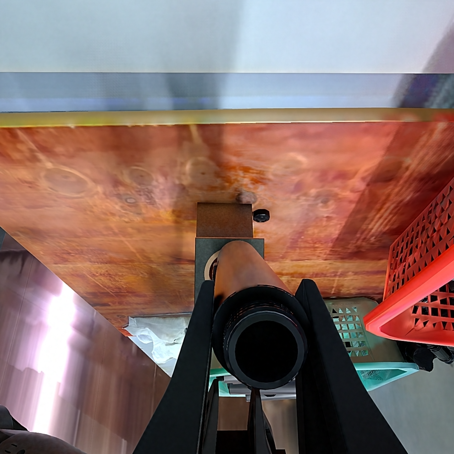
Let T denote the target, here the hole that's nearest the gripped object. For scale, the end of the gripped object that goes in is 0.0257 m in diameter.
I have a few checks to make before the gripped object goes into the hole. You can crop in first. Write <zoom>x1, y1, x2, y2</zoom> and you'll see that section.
<zoom>190, 210, 310, 330</zoom>
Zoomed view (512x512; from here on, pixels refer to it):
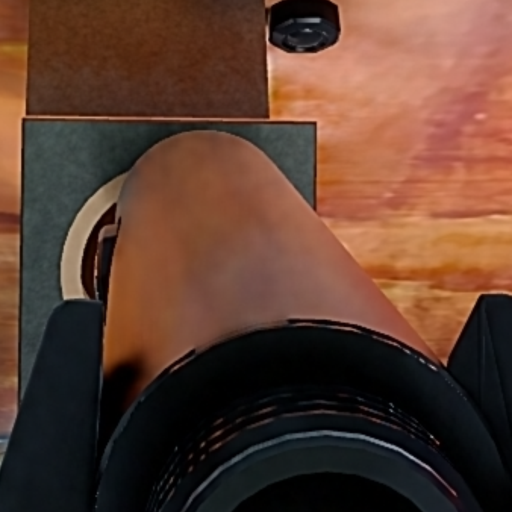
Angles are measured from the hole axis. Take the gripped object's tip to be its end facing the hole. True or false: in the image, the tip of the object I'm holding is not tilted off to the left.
True
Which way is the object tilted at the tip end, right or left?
Right
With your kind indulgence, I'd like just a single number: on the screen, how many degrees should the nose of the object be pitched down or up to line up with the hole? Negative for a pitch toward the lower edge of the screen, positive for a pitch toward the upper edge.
-4°
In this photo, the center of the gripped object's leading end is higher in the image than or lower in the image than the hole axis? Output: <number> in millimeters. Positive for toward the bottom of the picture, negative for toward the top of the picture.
-8.9
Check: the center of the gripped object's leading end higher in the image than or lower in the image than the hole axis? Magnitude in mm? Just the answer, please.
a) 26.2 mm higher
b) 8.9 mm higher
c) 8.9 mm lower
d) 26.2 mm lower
b
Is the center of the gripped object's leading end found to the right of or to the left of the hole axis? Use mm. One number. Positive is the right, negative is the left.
4.1
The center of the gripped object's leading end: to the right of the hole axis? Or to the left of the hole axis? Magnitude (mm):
4.1 mm right
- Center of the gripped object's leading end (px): (204, 217)
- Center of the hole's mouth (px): (170, 272)
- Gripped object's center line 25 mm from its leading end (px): (212, 243)
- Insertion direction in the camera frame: [-0.07, 0.02, 1.00]
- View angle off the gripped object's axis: 8°
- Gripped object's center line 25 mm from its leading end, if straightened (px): (223, 231)
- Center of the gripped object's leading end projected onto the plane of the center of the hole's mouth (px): (197, 213)
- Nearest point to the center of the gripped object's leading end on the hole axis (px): (175, 279)
